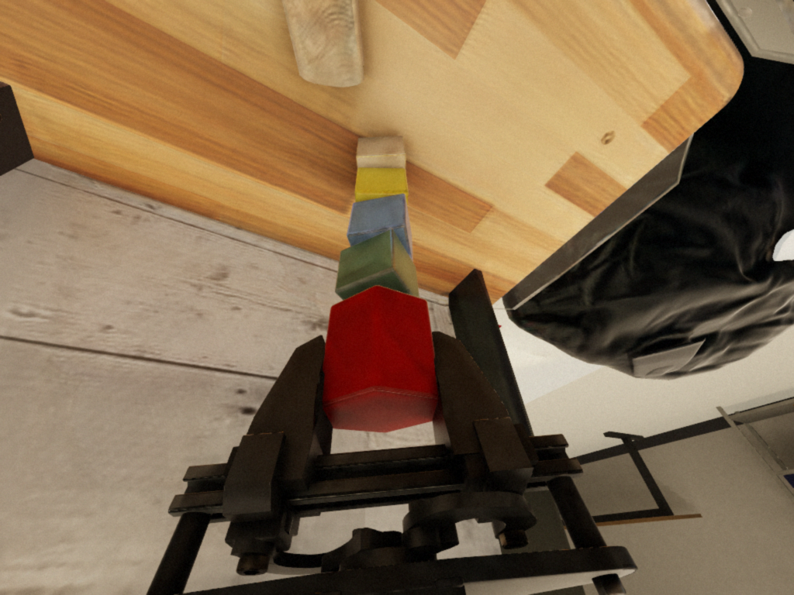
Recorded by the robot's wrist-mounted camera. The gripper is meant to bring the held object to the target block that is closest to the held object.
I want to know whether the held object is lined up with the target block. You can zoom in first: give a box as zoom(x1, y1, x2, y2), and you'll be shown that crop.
zoom(240, 200, 490, 450)
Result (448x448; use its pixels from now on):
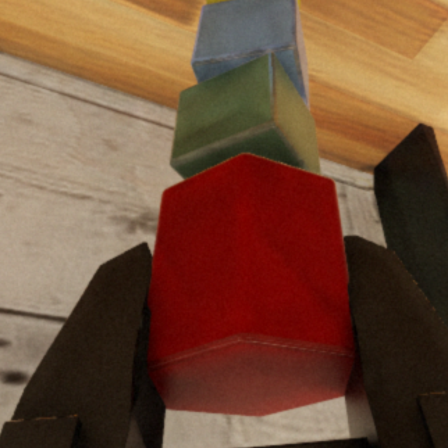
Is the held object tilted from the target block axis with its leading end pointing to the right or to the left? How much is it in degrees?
0°
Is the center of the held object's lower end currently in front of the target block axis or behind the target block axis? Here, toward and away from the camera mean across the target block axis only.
In front
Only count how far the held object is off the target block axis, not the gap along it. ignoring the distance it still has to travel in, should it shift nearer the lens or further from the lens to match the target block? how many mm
further from the lens, 3 mm
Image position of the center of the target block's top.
(249, 180)
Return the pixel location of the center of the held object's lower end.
(252, 212)
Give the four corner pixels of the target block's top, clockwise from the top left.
(166, 166), (276, 122), (325, 192), (227, 226)
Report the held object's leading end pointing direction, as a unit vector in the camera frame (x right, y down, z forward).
[-0.07, -0.76, 0.65]
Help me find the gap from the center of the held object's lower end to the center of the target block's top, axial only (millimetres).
12
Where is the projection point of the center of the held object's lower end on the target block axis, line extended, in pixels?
(250, 219)
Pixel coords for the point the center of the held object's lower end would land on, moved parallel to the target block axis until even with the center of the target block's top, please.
(251, 172)
